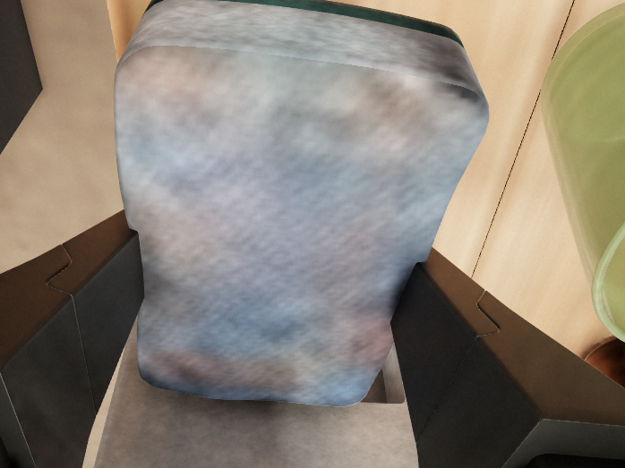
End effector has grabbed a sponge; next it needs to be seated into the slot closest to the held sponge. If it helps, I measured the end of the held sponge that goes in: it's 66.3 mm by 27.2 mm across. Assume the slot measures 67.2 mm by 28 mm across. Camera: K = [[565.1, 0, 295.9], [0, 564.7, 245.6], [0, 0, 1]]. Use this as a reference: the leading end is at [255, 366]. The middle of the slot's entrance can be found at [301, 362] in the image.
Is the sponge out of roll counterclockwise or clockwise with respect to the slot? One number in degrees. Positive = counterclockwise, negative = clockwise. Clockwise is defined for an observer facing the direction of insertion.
-1
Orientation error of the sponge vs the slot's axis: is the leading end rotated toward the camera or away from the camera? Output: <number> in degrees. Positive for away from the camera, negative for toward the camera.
1
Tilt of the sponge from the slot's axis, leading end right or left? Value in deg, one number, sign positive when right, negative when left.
-1
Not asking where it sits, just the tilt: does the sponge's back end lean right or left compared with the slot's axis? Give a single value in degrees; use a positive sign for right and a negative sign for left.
1
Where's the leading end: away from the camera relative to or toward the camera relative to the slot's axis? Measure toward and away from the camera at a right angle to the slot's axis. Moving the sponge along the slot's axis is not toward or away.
toward
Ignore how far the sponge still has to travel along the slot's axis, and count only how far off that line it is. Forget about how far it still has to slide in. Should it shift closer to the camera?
No
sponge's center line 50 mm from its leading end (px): [273, 254]
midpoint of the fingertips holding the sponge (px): [285, 222]
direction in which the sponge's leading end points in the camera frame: [-0.14, 0.70, 0.70]
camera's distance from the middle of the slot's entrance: 19.3 cm
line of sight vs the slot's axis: 36 deg
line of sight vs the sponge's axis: 33 deg
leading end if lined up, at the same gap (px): [304, 348]
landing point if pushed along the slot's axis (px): [253, 380]
